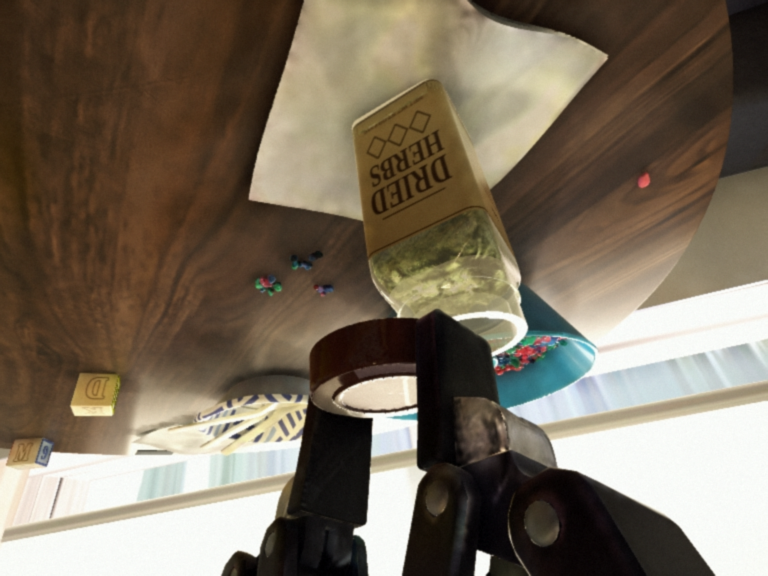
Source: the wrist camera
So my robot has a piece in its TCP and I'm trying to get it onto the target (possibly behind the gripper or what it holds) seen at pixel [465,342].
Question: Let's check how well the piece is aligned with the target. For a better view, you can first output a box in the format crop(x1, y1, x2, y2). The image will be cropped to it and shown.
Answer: crop(150, 146, 580, 576)
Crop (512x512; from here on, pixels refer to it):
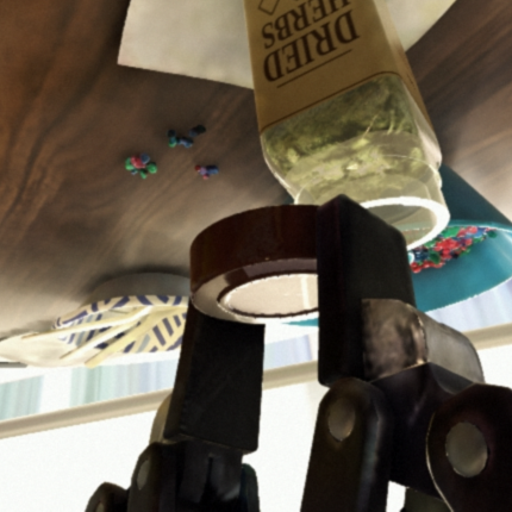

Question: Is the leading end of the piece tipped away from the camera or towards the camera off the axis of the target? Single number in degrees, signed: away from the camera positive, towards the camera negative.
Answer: +1.8

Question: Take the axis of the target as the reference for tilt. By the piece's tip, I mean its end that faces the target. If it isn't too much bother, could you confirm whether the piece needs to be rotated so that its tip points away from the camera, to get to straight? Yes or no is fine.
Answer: No

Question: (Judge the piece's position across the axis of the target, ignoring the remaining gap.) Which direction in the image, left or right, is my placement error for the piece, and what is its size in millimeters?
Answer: Left, 24.2 mm

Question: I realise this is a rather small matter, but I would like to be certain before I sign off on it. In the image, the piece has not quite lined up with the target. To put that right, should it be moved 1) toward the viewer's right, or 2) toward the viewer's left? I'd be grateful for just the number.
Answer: 1

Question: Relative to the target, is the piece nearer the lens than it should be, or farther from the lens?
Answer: Nearer

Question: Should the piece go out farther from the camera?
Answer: Yes

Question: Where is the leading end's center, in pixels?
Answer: (281, 248)

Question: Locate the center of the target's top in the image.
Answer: (375, 233)

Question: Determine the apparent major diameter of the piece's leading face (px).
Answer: 182 px

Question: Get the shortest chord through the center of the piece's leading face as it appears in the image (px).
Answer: 77 px

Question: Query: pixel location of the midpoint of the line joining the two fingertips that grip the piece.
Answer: (288, 256)

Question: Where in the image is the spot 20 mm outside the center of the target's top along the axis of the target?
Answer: (394, 310)

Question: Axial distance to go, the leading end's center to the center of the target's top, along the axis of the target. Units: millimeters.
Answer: 2.0 mm

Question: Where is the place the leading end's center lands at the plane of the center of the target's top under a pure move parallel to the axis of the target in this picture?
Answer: (280, 240)
